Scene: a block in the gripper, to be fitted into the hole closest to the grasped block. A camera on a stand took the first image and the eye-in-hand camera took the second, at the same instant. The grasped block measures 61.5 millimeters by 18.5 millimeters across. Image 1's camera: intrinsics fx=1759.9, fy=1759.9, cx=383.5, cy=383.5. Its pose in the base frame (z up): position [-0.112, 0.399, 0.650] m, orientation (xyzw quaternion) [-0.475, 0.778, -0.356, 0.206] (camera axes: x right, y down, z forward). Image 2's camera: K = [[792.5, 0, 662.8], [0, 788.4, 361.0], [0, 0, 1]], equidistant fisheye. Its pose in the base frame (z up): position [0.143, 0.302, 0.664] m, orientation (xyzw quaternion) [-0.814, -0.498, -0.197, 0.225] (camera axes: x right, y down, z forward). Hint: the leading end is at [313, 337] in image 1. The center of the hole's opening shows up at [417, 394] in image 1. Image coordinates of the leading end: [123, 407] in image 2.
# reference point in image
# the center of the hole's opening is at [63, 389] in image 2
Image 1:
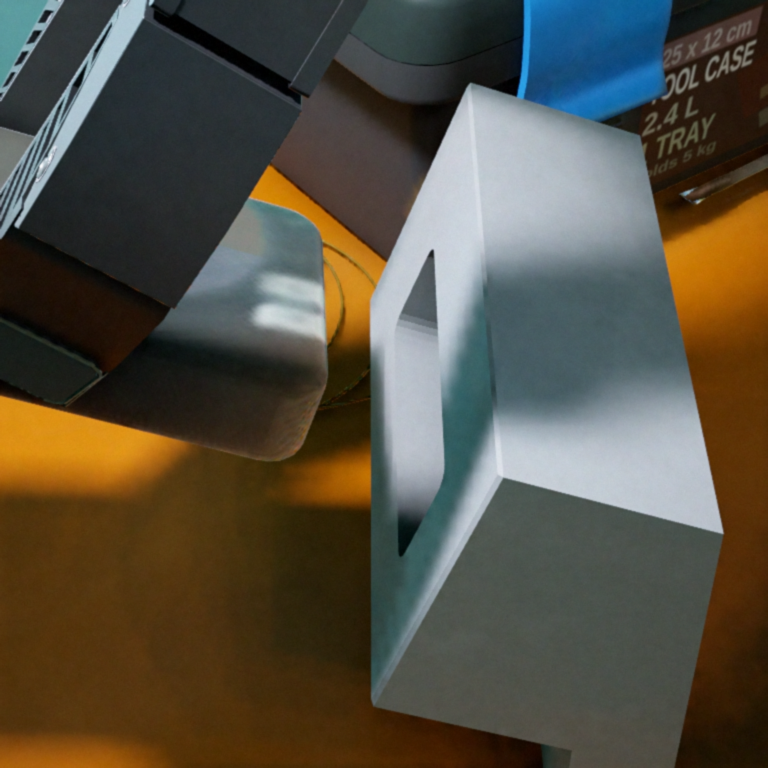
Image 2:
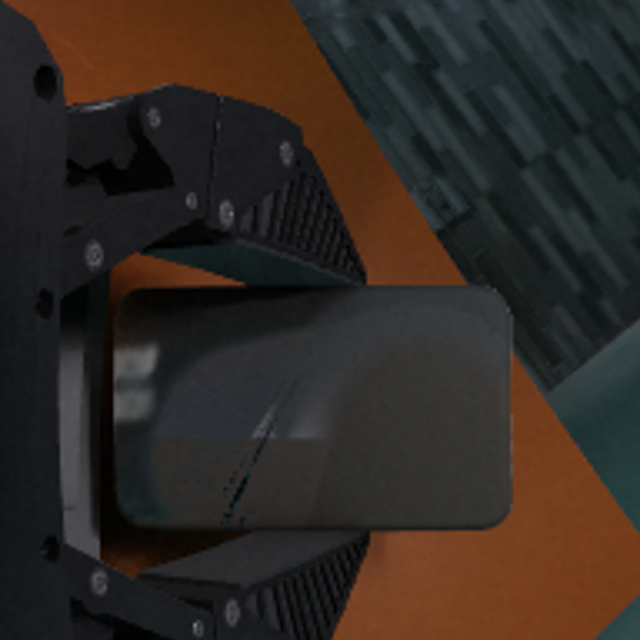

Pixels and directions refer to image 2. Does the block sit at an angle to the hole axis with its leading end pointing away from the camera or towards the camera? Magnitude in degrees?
Towards, 0.3 degrees
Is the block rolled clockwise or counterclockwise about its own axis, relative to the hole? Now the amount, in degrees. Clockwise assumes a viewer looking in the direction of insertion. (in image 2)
Counterclockwise, 7.3 degrees
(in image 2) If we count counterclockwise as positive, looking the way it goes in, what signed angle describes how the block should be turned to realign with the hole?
-7.3°
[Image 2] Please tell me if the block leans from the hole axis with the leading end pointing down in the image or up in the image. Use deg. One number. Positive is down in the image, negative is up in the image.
-0.1
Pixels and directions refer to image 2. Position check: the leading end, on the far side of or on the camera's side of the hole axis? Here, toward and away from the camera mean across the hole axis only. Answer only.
Camera's side
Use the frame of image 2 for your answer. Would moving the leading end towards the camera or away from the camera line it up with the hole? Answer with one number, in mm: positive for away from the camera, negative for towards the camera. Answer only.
3
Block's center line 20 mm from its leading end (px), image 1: [208, 309]
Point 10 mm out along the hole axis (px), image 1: [366, 381]
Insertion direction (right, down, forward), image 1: [0.94, 0.25, 0.23]
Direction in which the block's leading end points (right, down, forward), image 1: [0.94, 0.25, 0.23]
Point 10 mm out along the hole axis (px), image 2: [93, 389]
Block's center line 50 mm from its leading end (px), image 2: [298, 408]
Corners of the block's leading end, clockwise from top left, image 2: [112, 299], [137, 307], [139, 507], [114, 515]
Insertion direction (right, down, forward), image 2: [-0.97, 0.00, -0.25]
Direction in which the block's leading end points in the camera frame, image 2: [-0.97, 0.00, -0.26]
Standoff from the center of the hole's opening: 21 mm
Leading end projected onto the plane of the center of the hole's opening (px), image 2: [58, 407]
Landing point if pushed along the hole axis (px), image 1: [421, 366]
